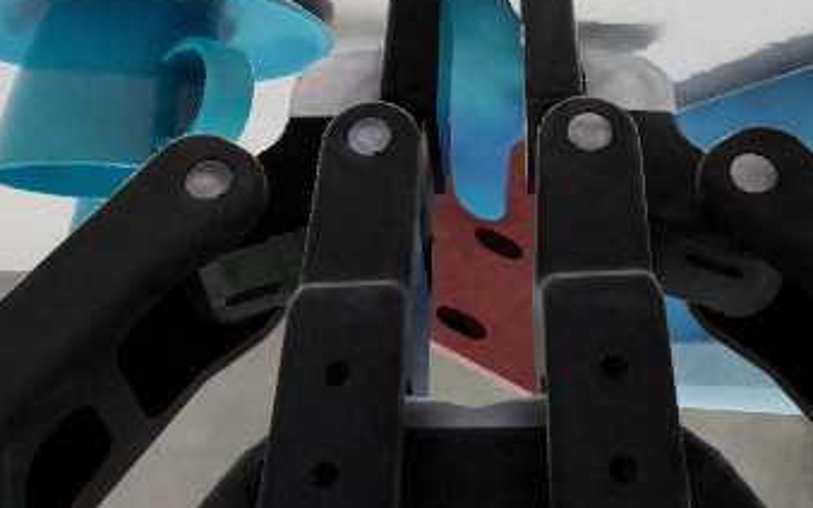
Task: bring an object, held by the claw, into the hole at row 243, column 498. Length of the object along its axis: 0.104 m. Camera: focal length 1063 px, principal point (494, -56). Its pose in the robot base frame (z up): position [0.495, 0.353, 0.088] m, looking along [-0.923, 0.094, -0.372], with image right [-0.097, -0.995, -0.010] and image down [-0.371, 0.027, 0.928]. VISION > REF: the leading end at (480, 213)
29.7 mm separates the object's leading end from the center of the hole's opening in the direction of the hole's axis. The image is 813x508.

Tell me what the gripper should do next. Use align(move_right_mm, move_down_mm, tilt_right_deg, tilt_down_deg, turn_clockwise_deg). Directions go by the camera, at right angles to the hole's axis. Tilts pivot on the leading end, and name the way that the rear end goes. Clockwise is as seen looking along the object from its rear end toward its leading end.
align(8.9, 3.2, 8, 11, 0)
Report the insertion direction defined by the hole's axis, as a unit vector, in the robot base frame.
[-0.97, 0.25, 0.00]
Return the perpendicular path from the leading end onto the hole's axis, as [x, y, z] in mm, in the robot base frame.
[-2.3, -8.7, 3.1]
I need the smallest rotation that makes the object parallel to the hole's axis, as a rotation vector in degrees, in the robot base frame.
[-3, -11, -8]
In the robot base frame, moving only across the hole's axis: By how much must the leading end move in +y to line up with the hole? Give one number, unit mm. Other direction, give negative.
-8.7
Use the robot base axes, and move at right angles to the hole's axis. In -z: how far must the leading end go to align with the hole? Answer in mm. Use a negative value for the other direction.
-3.1
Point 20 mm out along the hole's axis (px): (512, 234)
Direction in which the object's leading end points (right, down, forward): [-0.01, 0.54, 0.84]
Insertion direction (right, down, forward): [-0.16, 0.37, 0.92]
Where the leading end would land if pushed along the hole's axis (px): (462, 229)
